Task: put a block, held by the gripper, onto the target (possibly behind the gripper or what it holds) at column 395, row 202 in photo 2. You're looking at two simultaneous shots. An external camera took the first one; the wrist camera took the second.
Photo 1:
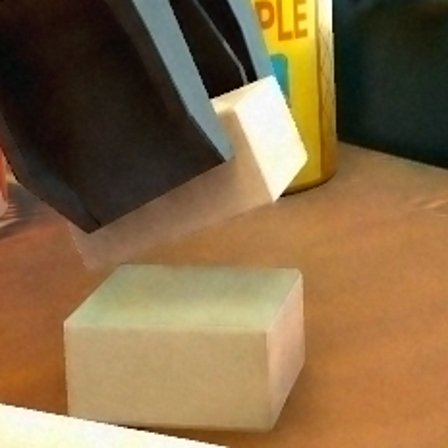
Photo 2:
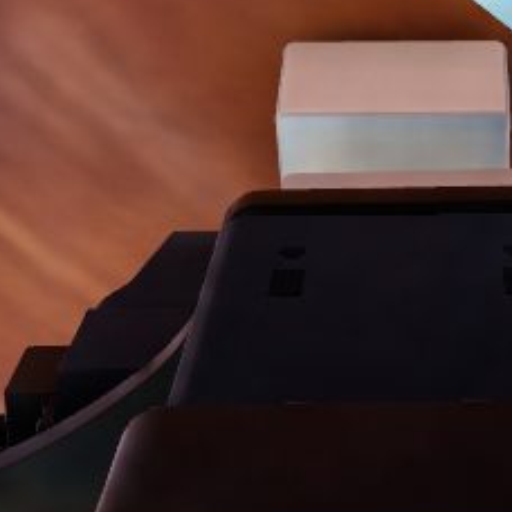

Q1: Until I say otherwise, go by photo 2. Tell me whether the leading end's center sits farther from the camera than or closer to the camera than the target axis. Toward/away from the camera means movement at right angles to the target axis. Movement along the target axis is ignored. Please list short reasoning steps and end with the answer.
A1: Photo 2: leading end at (412, 279), target at (395, 202)
Photo 1: leading end at (204, 214), target at (187, 293)
Let g be the gap along the axis, d the offset away from photo 2's camera, and s the offset to the right in photo 2
s ≈ 2.4 mm
In photo 2 it looks 9.6 mm out along the axis: 0.68 g + 0.73 d - 0.01 s = 9.6
In photo 1 it looks 11.4 mm out along the axis: 0.96 g - 0.08 d + 0.28 s = 11.4
Solving: g = 11.4 mm, d = 2.6 mm
Final answer: Farther
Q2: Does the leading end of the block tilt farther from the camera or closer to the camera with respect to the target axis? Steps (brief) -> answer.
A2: If it were straight, the block would be seen about 46° from end-on
It's seen about 24° from end-on
Its back end leans 46 - 24 = 22° closer to the camera, so its leading end points farther from the camera
Final answer: Farther
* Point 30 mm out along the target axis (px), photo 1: (178, 94)
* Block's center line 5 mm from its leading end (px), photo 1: (191, 184)
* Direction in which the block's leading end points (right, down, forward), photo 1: [0.39, 0.92, 0.04]
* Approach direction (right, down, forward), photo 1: [0.04, 0.99, 0.15]
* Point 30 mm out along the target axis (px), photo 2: (389, 382)
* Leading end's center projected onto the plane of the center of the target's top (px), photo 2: (413, 216)
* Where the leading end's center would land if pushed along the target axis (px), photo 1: (207, 288)
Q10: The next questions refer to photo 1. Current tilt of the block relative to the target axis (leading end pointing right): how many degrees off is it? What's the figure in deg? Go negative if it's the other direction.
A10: 20
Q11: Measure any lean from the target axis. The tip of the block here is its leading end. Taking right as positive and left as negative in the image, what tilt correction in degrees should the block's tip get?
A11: -20°
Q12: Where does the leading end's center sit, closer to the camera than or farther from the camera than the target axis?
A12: Farther
